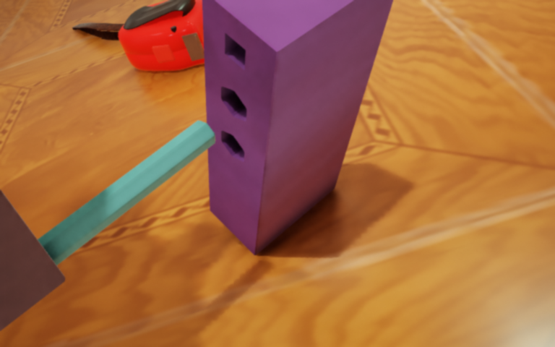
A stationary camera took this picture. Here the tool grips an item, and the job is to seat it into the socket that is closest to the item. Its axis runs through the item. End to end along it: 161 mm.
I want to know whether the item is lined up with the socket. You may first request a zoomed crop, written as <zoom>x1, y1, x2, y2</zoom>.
<zoom>140, 30, 300, 190</zoom>
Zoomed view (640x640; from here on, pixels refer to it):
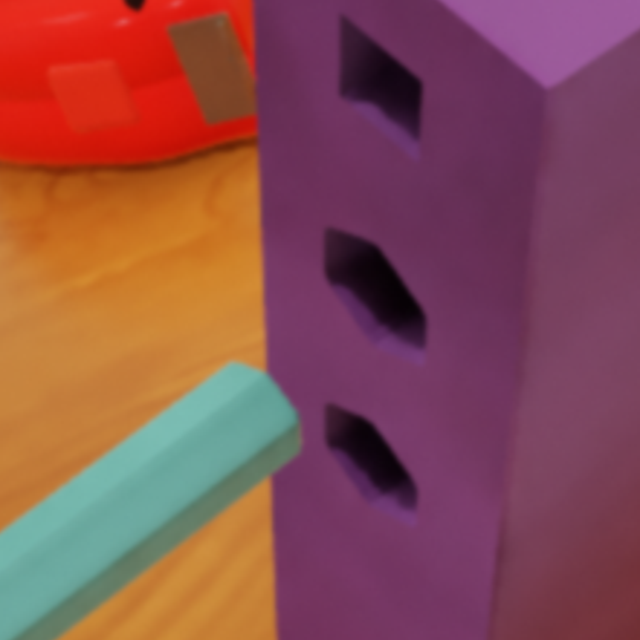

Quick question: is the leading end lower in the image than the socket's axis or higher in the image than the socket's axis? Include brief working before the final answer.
Leading end at (270, 403), socket at (374, 296)
Gap along the axis ≈ 12.5 mm
Pushed straight in, it lands at (389, 320)
Its miss has a component of 28.1 px down in the image
Scale that way ≈ 12.57 px/mm
Offset = 28.1 / 12.57 = 2.2 mm
Final answer: lower

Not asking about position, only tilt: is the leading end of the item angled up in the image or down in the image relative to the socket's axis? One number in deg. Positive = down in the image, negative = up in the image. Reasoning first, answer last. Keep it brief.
Leading end at (270, 403)
20 mm back along its center line: (70, 554)
If it were straight, that would be at (65, 546)
The difference has a component of 9.0 px down in the image
At about 13.45 px/mm, that's 9.0 / 13.45 = 0.7 mm
Its tail end leans asin(0.7 / 20) = 2° that way, so its leading end points up in the image
Final answer: -2

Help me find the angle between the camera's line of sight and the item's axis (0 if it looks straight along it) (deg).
69°

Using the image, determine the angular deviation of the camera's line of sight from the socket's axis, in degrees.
65°

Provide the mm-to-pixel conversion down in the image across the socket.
12.6
